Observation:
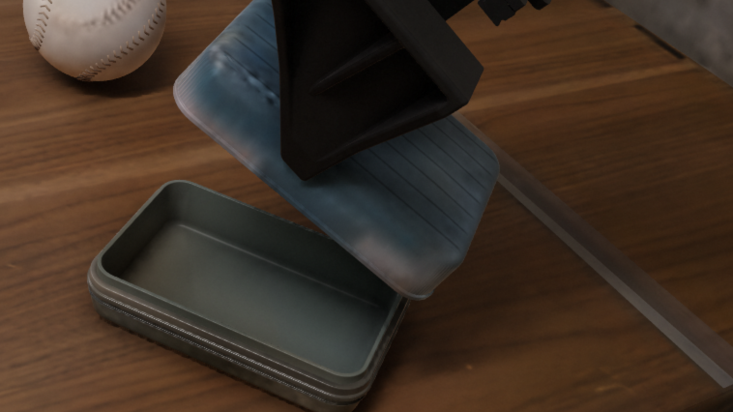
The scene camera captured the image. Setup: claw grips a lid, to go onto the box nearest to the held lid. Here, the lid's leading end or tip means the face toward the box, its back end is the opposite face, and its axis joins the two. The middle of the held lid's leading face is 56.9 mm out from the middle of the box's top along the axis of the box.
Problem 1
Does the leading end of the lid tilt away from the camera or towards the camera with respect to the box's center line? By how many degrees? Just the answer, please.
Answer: 8 deg away
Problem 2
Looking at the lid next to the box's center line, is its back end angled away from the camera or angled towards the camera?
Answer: Towards
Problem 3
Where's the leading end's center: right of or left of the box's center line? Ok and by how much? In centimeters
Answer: 1.8 cm right
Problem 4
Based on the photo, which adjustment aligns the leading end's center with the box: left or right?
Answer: Left
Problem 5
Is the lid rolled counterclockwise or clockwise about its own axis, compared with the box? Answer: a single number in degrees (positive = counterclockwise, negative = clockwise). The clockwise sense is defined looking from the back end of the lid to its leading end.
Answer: 1
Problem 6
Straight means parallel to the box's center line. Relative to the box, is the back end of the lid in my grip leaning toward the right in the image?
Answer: Yes
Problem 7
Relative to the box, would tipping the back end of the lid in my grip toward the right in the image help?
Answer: No
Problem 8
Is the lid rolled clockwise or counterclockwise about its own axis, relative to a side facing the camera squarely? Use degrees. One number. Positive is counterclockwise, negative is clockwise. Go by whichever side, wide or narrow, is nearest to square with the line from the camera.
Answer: 6
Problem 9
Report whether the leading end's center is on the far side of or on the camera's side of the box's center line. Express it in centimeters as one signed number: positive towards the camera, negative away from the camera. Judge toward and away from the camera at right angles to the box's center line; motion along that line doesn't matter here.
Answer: -1.2
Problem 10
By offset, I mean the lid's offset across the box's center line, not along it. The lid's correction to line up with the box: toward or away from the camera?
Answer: Toward
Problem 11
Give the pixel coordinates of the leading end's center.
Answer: (331, 149)
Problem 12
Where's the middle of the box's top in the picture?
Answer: (256, 268)
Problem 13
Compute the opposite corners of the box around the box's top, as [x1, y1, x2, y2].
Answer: [85, 173, 415, 385]
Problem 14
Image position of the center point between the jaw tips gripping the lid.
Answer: (329, 109)
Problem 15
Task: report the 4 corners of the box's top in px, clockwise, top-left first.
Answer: (172, 173), (415, 270), (359, 385), (85, 267)
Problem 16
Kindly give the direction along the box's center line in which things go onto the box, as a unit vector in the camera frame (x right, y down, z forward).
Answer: [-0.15, 0.75, 0.65]
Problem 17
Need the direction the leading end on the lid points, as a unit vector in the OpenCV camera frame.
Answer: [-0.49, 0.51, 0.71]
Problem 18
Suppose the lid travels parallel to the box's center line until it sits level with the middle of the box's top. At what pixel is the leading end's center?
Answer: (302, 260)
